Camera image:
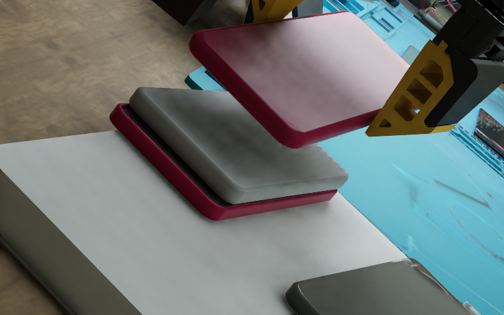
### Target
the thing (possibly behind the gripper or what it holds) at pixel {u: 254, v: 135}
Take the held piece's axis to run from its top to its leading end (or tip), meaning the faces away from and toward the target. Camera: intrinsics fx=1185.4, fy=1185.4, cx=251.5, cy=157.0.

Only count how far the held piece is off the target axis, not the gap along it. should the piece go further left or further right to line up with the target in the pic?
further left
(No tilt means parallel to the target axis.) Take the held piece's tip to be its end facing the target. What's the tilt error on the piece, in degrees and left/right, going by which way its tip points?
2° right
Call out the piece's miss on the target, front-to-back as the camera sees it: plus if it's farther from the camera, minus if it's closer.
+14 mm
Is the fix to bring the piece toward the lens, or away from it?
Toward the lens, 14 mm.
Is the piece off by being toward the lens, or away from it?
Away from the lens, 14 mm.
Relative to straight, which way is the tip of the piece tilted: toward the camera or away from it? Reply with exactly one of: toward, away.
away
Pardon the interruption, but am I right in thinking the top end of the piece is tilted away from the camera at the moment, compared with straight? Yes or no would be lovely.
No
